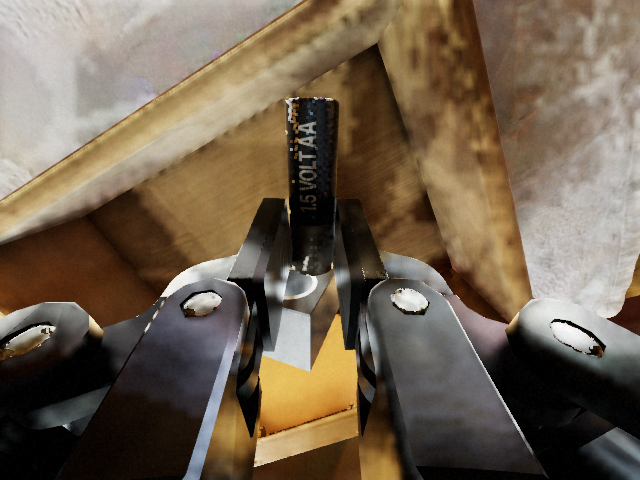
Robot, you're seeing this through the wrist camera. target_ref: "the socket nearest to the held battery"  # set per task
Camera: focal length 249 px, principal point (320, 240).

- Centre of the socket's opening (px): (290, 281)
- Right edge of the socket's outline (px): (312, 281)
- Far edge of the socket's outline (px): (290, 269)
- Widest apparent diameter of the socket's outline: 45 px
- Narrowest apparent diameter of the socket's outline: 26 px
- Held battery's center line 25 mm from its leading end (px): (312, 196)
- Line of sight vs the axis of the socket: 55°
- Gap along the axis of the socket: 2.4 mm
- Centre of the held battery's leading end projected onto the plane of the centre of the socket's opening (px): (312, 274)
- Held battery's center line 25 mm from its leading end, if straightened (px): (313, 197)

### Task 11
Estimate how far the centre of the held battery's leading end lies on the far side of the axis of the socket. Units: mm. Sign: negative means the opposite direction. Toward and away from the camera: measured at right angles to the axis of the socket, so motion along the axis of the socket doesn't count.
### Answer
+4.0

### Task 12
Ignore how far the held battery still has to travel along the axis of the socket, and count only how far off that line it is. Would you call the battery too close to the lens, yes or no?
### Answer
No

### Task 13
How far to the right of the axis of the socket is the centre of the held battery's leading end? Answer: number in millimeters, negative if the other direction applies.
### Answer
+7.6

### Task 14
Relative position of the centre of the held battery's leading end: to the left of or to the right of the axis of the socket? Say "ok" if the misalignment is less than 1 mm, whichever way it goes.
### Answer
Right

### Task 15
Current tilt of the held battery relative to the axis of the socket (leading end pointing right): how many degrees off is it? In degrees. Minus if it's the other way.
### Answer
0
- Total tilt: 1°
